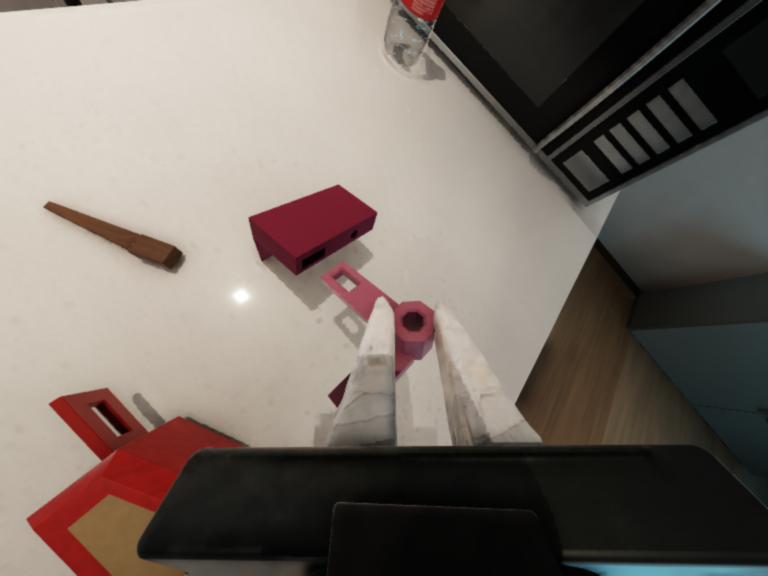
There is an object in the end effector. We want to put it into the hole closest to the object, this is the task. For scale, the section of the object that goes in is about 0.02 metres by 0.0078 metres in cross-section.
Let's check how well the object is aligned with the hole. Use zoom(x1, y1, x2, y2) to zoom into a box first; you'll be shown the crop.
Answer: zoom(270, 200, 410, 340)
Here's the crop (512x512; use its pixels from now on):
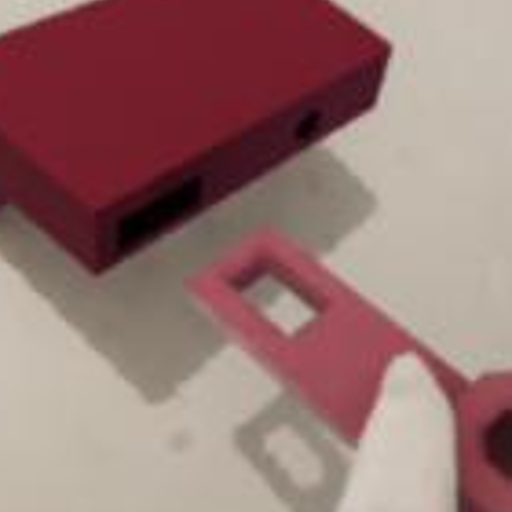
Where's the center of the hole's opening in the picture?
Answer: (161, 211)
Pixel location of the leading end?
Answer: (231, 263)
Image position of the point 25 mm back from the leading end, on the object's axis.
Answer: (316, 336)
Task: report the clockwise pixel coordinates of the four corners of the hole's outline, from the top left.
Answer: (117, 221), (202, 172), (199, 203), (118, 252)
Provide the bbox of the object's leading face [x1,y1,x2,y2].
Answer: [183, 220, 275, 307]
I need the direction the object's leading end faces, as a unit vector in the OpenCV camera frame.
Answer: [-0.71, -0.55, 0.45]
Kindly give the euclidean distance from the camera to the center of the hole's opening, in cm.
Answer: 17.4 cm
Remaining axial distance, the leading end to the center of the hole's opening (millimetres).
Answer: 18.4 mm
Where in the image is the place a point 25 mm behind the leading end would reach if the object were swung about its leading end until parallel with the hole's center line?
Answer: (328, 344)
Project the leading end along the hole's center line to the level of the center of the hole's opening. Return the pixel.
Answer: (163, 207)
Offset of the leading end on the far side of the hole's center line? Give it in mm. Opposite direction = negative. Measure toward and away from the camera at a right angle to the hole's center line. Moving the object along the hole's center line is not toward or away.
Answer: -0.4
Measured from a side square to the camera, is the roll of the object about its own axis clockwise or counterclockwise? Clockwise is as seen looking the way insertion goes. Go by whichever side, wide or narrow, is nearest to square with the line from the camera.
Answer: clockwise
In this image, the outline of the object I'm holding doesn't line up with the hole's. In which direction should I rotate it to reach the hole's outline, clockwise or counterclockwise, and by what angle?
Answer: Clockwise, 14°.
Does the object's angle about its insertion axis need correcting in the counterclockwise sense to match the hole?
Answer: No.
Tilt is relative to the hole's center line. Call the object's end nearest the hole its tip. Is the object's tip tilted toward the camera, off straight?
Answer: No.
